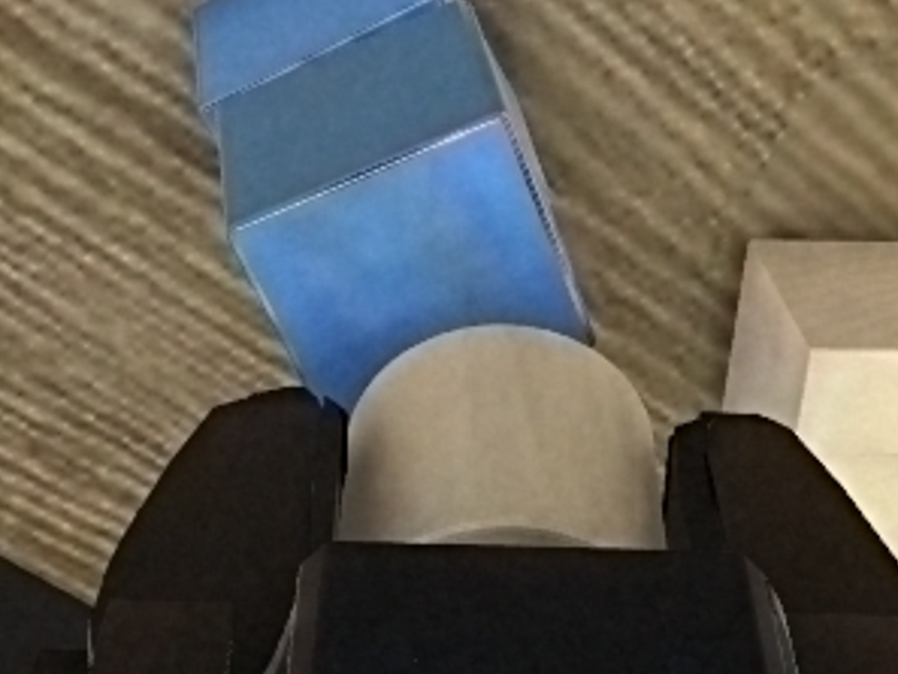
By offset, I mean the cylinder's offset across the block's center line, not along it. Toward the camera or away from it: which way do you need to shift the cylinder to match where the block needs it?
Toward
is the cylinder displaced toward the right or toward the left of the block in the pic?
toward the right
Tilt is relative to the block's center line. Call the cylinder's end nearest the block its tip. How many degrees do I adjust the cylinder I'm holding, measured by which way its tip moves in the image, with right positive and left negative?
-8°
